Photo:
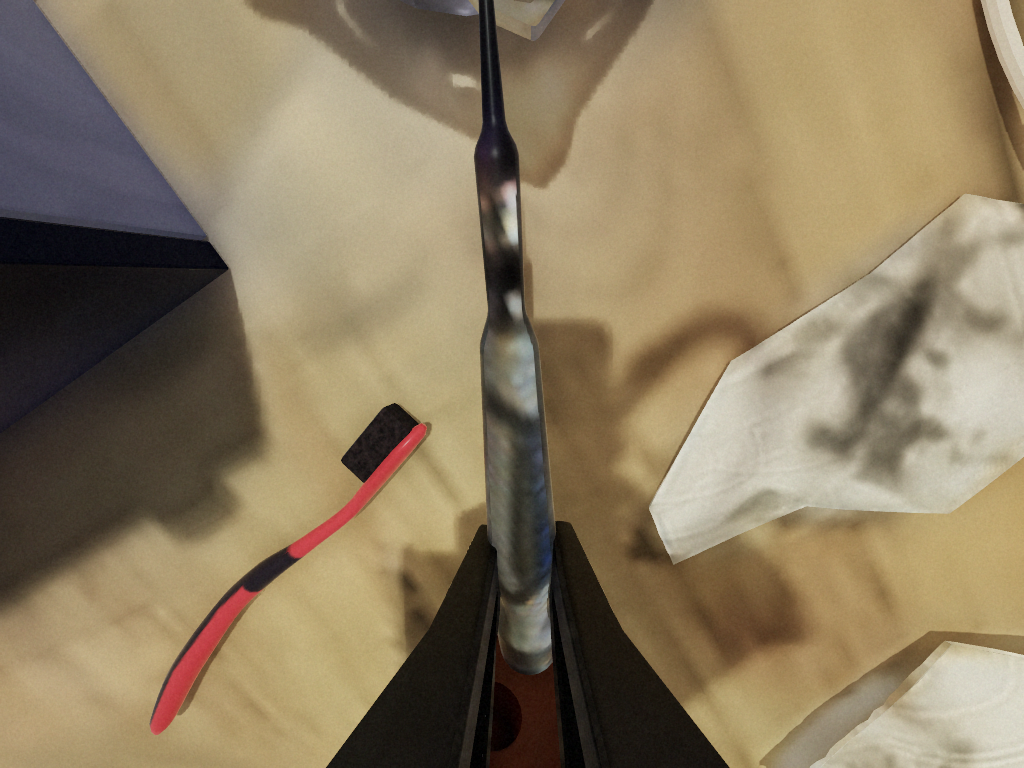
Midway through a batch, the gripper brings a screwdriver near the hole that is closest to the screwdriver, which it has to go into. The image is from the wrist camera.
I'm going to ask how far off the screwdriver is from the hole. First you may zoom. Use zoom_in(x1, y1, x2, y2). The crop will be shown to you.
zoom_in(290, 308, 750, 768)
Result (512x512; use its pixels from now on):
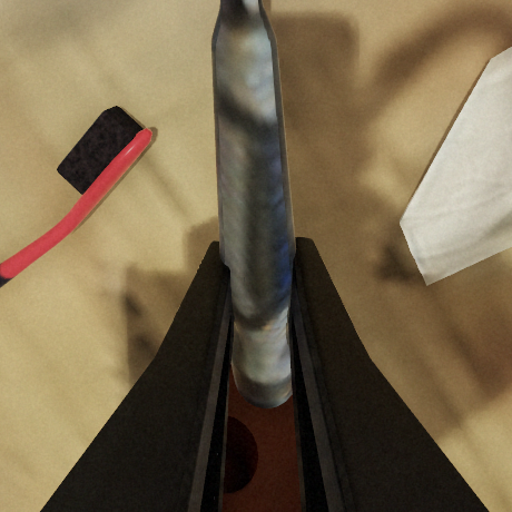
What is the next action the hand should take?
Tilt the screwdriver's rear end 10° right and 16° away from the camera, pivoting on its leading end. Shift the screwdriver 6.3 mm left and 4.1 mm towards the camera. Then guide it straight in.
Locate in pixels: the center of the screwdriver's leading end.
[265, 372]
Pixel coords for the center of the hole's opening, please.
[223, 451]
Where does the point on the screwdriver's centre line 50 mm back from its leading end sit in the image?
[256, 237]
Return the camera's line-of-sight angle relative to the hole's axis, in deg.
35°
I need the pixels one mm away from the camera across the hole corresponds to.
3.9
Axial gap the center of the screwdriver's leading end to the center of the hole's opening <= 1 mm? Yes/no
No
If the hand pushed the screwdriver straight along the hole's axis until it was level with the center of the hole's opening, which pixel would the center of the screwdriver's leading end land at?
[248, 444]
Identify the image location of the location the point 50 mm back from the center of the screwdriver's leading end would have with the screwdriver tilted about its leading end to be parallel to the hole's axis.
[306, 207]
